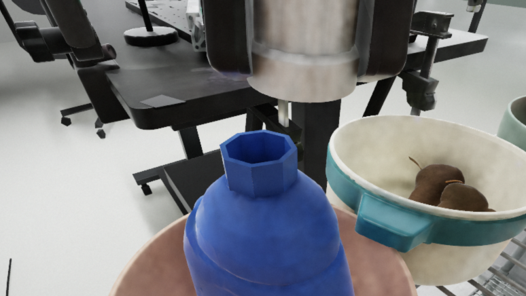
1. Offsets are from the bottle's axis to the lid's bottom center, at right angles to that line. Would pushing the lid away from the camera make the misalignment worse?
Yes
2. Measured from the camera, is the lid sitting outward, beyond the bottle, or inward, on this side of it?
Outward
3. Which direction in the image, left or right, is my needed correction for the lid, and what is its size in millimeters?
Left, 11.1 mm
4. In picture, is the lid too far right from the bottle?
Yes
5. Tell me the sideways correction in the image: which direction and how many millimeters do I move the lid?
Left, 11.1 mm
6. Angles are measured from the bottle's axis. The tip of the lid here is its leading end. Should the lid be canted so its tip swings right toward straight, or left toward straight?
Right
